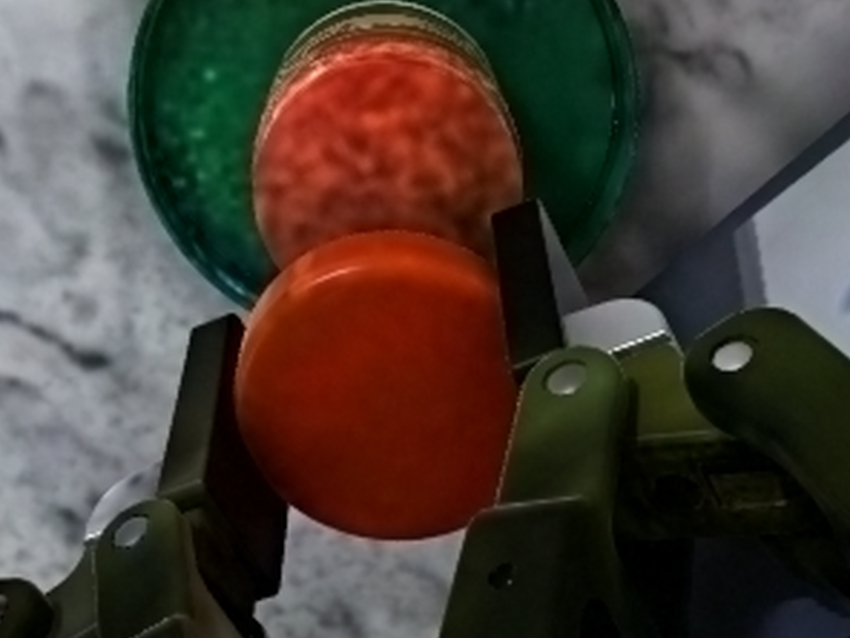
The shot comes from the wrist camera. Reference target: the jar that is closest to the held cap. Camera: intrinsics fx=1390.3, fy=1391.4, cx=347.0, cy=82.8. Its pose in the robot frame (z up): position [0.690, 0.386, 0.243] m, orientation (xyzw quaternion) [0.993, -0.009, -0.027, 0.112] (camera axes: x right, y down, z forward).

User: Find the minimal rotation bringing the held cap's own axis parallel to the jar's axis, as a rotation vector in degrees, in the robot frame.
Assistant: [-6, 1, 0]

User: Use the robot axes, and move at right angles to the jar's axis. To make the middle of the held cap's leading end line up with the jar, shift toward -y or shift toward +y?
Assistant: +y

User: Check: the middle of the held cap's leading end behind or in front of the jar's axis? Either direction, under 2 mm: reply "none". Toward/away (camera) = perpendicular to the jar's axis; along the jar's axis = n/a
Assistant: behind

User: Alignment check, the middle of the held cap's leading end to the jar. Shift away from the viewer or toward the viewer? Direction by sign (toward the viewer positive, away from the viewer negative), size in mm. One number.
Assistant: +21.3

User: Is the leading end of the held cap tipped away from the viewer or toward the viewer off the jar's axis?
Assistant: toward

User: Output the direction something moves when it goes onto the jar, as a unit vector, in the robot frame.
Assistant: [0.00, 0.00, -1.00]

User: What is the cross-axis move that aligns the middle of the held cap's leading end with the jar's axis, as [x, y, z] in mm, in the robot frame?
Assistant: [-0.6, 21.4, 0.0]
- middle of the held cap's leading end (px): [393, 370]
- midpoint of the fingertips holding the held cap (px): [389, 307]
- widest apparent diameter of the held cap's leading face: 306 px
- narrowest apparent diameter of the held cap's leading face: 270 px
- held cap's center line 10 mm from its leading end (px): [390, 410]
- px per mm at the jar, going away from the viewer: 6.6
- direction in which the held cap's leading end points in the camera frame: [0.07, -0.33, 0.94]
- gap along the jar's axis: 13.1 mm
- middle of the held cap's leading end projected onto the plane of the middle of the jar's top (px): [394, 333]
